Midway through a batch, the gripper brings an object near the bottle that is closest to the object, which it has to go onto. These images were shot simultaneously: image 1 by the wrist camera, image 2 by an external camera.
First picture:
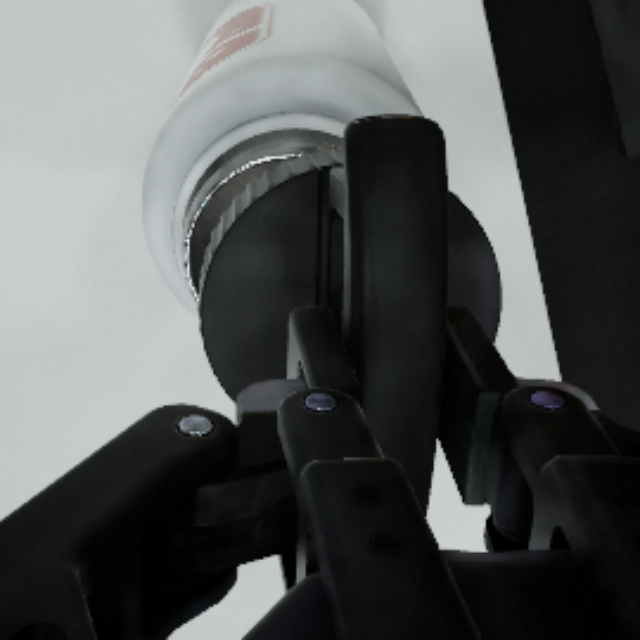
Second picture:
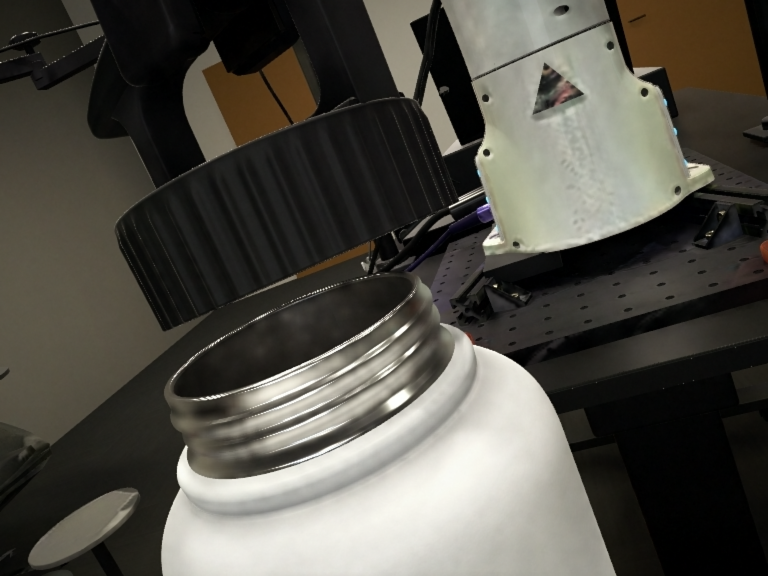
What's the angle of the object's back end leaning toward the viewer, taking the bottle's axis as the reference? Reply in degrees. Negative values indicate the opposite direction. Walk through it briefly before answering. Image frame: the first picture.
Leading end at [337, 285]
50 mm back along its center line: [375, 362]
If it were straight, that would be at [348, 389]
The difference has a component of 24.1 px toward the viewer
At about 4.38 px/mm, that's 24.1 / 4.38 = 5.5 mm
Its back end leans asin(5.5 / 50) = 6° that way, so its leading end points away from the viewer
Answer: 6

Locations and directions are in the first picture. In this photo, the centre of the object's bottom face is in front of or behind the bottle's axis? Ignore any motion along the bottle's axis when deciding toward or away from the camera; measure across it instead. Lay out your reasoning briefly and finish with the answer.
The first picture: leading end at [337, 285], bottle at [293, 261]
The second picture: leading end at [314, 265], bottle at [292, 327]
Let g be the gap along the axis, d the offset away from the first picture's camera, and s the offset to the right in the first picture
s ≈ 10.5 mm
In the first picture it looks 6.0 mm out along the axis: 0.39 g + 0.92 d - 0.05 s = 6.0
In the second picture it looks 10.0 mm out along the axis: 0.97 g - 0.16 d + 0.16 s = 10.0
Solving: g = 9.1 mm, d = 3.2 mm
Answer: behind

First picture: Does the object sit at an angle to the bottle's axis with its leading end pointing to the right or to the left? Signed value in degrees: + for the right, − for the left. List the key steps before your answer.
Leading end at [337, 285]
50 mm back along its center line: [375, 362]
If it were straight, that would be at [348, 389]
The difference has a component of 28.3 px to the right
At about 5.13 px/mm, that's 28.3 / 5.13 = 5.5 mm
Its back end leans asin(5.5 / 50) = 6° that way, so its leading end points to the left
Answer: -6

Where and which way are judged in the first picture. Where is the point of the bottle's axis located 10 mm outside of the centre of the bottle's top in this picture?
[293, 276]

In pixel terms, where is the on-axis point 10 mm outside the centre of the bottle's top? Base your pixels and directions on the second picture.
[272, 284]

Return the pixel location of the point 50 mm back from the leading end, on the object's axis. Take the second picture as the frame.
[217, 49]

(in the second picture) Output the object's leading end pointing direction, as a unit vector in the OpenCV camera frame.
[0.40, 0.91, 0.08]

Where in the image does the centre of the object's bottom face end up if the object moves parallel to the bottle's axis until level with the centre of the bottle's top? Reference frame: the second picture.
[331, 303]

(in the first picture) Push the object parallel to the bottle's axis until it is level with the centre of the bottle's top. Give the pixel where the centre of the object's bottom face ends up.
[335, 270]
